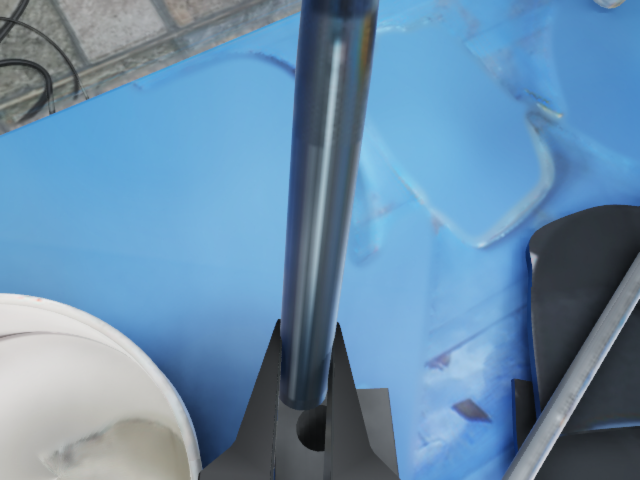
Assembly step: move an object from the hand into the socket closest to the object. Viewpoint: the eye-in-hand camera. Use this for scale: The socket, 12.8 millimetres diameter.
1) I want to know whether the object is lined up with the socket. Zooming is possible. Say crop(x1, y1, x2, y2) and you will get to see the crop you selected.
crop(230, 220, 490, 480)
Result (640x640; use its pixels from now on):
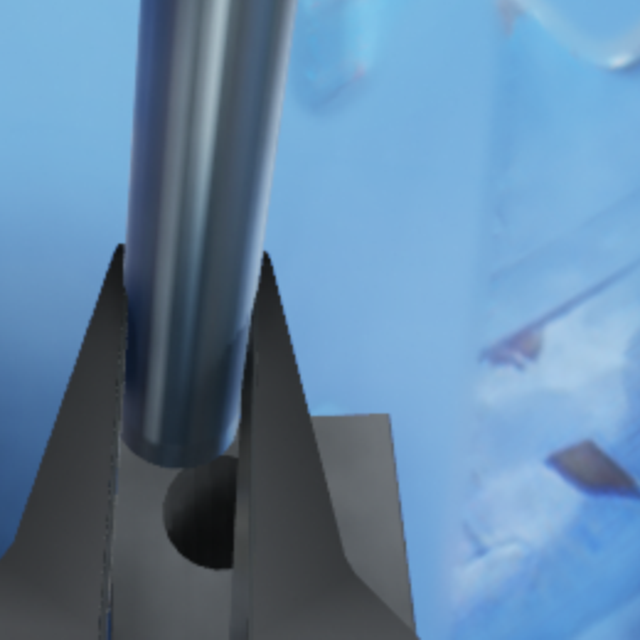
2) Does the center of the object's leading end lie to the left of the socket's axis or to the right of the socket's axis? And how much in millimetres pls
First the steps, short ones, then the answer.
Leading end at (177, 415), socket at (221, 511)
Gap along the axis ≈ 27.7 mm
Pushed straight in, it lands at (183, 525)
Its miss has a component of 37.9 px to the left
Scale that way ≈ 9.11 px/mm
Offset = 37.9 / 9.11 = 4.2 mm
So: Left, 4.2 mm
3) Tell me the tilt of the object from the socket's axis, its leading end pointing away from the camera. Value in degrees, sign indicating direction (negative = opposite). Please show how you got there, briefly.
Leading end at (177, 415)
30 mm back along its center line: (200, 185)
If it were straight, that would be at (167, 247)
The difference has a component of 66.4 px further from the camera
At about 10.72 px/mm, that's 66.4 / 10.72 = 6.2 mm
Its back end leans asin(6.2 / 30) = 12° that way, so its leading end points nearer to the camera
So: -12
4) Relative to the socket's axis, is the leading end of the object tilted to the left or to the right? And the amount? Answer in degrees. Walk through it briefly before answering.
Leading end at (177, 415)
30 mm back along its center line: (200, 185)
If it were straight, that would be at (167, 247)
The difference has a component of 34.5 px to the right
At about 12.67 px/mm, that's 34.5 / 12.67 = 2.7 mm
Its back end leans asin(2.7 / 30) = 5° that way, so its leading end points to the left
So: Left, 5°
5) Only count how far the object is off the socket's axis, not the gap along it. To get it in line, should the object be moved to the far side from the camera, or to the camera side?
To the far side from the camera, 1.5 mm.
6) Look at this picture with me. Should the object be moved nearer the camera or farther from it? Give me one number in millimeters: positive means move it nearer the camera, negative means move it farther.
-1.5 mm
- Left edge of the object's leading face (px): (114, 414)
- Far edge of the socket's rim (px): (218, 454)
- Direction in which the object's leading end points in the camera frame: [-0.08, 0.78, 0.62]
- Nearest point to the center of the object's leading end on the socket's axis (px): (220, 399)
